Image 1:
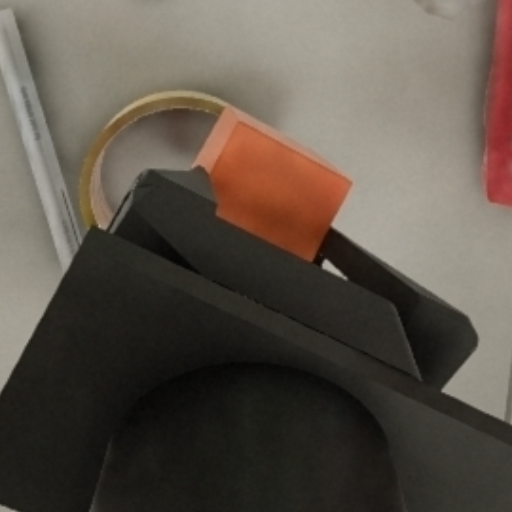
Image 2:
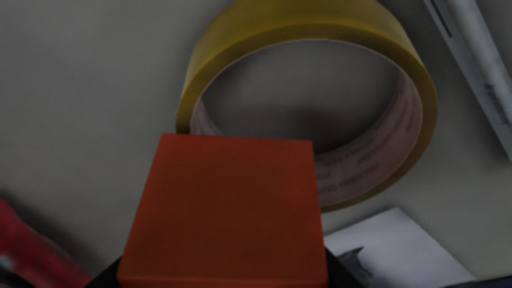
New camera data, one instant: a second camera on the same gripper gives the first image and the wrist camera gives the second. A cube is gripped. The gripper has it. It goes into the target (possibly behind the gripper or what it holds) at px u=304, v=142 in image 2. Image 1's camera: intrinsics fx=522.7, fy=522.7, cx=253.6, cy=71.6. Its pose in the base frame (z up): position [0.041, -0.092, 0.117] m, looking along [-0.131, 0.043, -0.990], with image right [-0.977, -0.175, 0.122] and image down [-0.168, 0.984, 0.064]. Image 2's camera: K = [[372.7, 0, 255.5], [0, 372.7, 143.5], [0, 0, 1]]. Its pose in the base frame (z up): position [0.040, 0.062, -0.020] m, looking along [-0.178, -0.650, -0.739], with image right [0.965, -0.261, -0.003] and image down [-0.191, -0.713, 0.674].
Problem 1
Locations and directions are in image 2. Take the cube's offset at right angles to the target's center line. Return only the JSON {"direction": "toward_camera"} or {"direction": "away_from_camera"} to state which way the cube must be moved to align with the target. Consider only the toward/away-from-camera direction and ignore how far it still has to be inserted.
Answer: {"direction": "toward_camera"}

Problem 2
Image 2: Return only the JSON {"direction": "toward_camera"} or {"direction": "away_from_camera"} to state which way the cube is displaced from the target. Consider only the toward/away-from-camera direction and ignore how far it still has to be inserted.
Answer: {"direction": "away_from_camera"}

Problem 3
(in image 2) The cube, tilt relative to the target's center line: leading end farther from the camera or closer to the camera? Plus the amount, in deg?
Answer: 0.5° closer

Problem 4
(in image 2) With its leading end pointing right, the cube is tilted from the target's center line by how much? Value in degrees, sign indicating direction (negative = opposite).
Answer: 0.1

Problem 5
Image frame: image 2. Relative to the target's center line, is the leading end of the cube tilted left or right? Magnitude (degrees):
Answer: 0.1° right

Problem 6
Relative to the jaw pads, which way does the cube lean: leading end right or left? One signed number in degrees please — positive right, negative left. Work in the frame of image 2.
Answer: 0.1

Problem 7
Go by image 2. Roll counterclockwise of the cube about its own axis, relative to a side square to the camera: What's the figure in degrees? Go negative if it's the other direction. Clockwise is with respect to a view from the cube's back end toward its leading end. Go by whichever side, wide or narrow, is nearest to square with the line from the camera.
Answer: 0.7
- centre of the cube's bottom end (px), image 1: (246, 177)
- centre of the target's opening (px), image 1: (180, 189)
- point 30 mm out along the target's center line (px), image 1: (178, 211)
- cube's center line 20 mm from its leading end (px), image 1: (251, 190)
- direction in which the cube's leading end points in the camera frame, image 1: [-0.13, -0.06, 0.99]
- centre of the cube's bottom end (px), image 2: (235, 186)
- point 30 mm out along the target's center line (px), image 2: (313, 213)
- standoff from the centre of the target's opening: 5 mm
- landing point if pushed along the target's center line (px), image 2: (235, 176)
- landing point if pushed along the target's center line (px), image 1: (245, 174)

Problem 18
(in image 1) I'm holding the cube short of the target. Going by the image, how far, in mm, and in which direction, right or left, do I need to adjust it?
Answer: 30 mm, left

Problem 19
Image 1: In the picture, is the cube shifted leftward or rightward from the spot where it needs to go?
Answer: It's shifted rightward.
